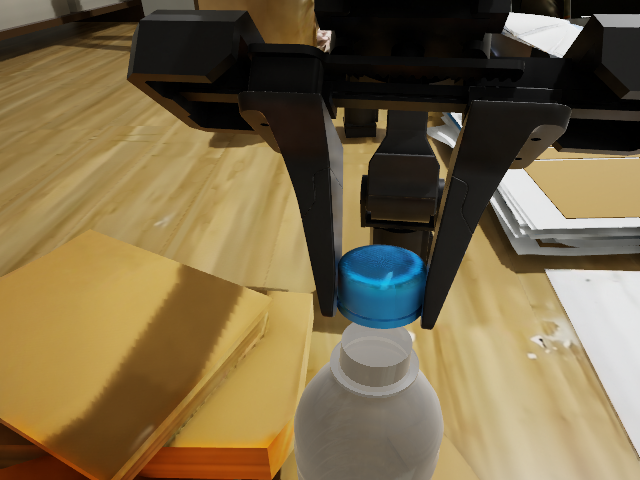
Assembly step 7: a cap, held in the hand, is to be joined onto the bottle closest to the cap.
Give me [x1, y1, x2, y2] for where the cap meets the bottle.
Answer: [320, 250, 470, 400]
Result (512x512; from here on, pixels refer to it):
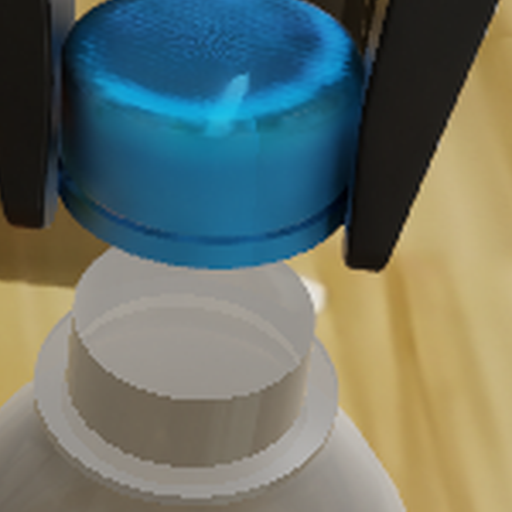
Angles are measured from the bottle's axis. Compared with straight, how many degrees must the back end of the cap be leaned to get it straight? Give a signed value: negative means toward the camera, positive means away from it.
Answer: -5°
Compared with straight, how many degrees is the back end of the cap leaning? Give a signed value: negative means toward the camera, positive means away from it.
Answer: +5°
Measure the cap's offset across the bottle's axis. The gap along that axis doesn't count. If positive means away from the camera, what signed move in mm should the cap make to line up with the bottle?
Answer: -6.3 mm
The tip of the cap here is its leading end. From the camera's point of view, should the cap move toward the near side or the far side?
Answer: Toward the near side.
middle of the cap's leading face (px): [203, 176]
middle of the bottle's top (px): [193, 309]
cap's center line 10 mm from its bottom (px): [207, 96]
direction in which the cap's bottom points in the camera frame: [0.02, 0.89, 0.46]
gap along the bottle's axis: 13.4 mm
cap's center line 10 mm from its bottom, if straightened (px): [207, 101]
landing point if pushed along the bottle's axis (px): [198, 269]
